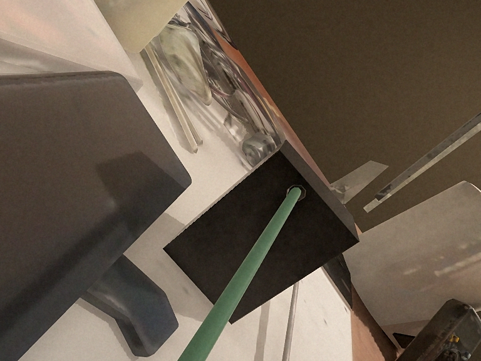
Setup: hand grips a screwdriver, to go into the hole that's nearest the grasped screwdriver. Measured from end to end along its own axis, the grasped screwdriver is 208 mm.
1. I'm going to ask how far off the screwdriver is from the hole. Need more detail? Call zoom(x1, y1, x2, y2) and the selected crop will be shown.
zoom(250, 150, 350, 250)
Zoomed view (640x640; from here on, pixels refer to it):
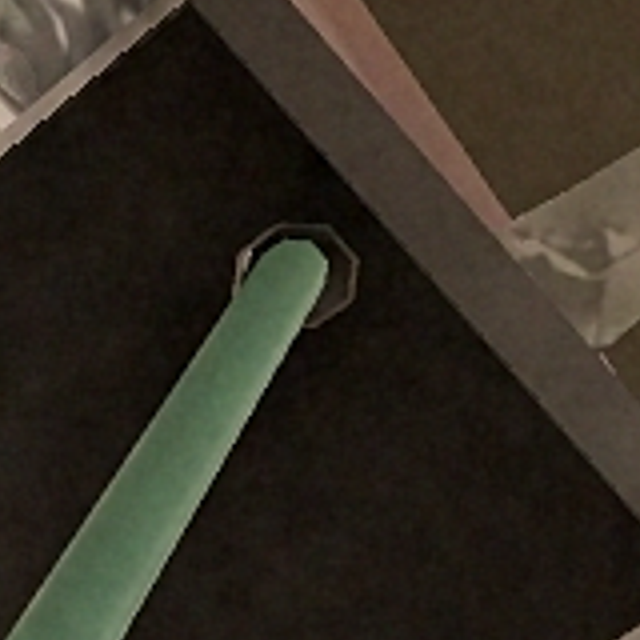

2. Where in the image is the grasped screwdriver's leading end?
x=293, y=269

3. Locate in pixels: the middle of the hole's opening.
x=295, y=277

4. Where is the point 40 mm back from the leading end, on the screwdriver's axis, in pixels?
x=123, y=549

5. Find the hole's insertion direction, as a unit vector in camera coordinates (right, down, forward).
[0.23, -0.26, 0.94]

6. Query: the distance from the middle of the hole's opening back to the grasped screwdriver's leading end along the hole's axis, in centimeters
0.36 cm

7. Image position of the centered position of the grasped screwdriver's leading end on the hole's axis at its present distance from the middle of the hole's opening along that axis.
x=292, y=291

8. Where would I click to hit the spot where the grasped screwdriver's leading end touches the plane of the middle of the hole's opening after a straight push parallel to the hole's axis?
x=296, y=255

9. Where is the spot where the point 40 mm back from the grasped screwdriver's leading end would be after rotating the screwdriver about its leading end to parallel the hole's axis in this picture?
x=243, y=483

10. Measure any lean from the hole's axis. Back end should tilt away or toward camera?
toward

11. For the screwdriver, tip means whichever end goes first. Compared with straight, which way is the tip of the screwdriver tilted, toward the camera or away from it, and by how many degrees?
Toward the camera, 9°

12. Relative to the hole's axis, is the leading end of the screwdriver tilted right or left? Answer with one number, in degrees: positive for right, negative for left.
8

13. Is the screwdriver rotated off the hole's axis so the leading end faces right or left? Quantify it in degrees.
right, 8°

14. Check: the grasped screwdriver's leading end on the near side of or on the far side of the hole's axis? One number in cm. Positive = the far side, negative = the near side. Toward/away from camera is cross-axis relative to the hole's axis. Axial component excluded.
-0.17

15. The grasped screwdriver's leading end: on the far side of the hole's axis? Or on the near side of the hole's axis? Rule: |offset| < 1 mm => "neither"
near side

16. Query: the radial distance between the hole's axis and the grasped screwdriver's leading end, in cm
0.17 cm

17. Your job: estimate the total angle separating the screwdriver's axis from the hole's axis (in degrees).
12°
